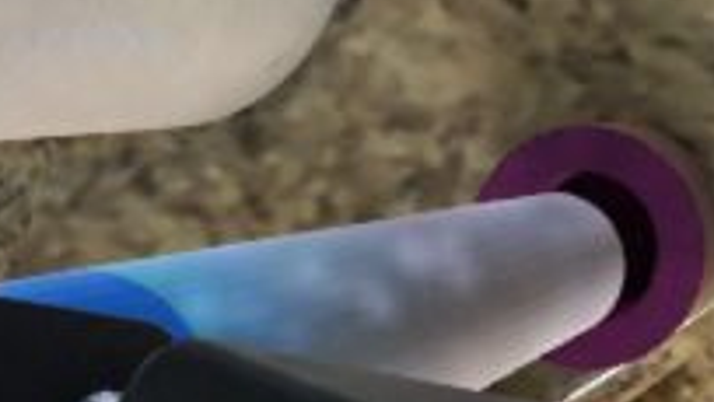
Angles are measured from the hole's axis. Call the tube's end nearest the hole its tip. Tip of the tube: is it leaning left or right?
Right.
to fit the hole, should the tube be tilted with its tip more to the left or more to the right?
left
